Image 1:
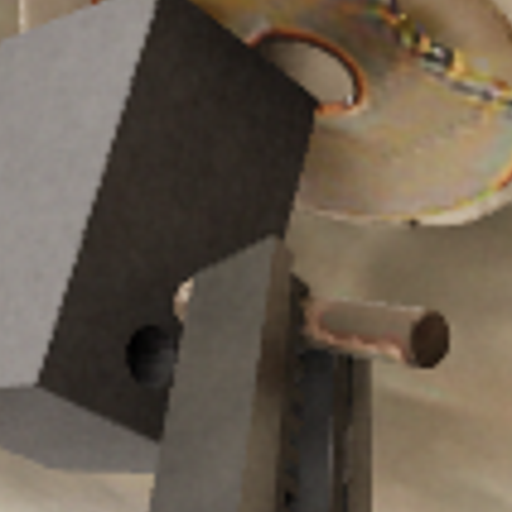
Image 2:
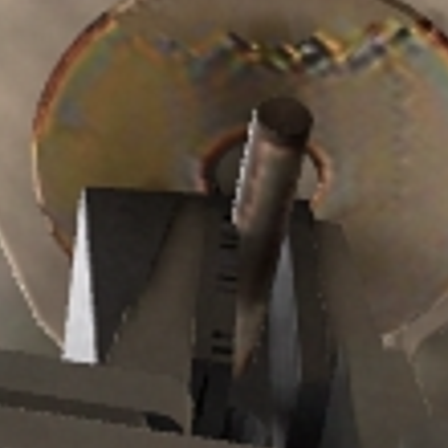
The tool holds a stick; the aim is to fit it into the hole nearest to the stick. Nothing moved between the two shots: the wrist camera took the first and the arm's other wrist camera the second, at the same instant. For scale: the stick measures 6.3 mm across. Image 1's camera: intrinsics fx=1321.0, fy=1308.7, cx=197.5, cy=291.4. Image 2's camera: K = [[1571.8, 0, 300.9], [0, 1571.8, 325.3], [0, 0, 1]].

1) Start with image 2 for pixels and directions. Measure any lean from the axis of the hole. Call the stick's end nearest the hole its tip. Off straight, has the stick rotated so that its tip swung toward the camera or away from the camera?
Away from the camera
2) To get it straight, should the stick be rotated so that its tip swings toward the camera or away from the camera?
Toward the camera
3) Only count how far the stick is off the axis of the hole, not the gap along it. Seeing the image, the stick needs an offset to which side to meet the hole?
The right
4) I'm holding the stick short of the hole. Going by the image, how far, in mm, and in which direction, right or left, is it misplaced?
2.2 mm, left
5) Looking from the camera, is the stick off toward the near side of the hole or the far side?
Far side
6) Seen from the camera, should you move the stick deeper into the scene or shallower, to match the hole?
Shallower
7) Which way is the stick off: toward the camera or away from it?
Away from the camera, 7.0 mm.
